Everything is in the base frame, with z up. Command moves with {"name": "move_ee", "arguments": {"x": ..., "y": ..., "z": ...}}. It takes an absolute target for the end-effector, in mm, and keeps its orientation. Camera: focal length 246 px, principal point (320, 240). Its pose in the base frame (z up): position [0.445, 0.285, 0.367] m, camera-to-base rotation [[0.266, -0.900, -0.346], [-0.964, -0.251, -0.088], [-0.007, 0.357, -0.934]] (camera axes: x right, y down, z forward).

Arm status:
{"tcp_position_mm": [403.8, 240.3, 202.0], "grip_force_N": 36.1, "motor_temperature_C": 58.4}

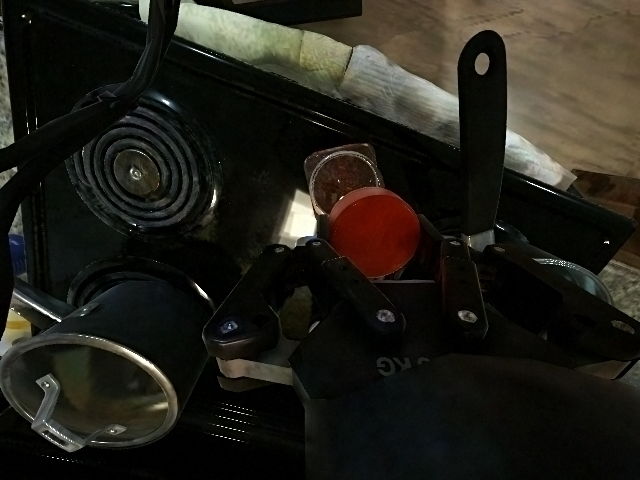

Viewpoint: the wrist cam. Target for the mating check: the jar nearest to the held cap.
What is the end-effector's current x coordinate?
403.8 mm
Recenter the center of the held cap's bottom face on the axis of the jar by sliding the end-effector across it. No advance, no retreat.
{"name": "move_ee", "arguments": {"x": 421.1, "y": 259.4, "z": 202.0}}
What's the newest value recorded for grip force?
36.1 N
